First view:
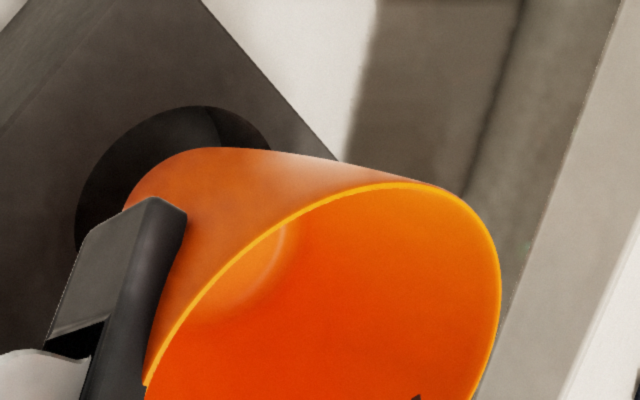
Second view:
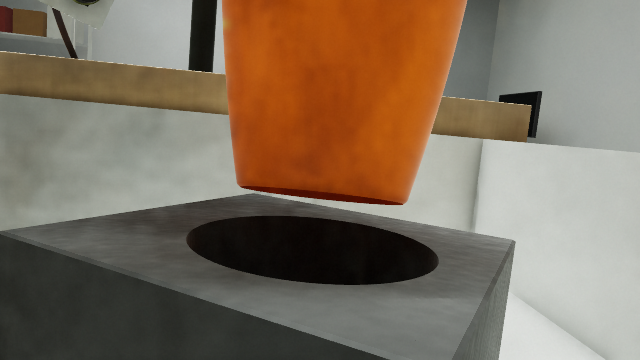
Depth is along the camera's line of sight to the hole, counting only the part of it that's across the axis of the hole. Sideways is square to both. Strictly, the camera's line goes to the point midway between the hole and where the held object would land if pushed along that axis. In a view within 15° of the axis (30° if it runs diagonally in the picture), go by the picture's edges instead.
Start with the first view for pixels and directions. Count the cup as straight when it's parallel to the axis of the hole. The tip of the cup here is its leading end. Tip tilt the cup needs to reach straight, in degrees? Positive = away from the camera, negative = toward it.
-10°
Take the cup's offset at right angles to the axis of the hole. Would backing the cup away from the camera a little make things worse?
No
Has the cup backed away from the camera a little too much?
No
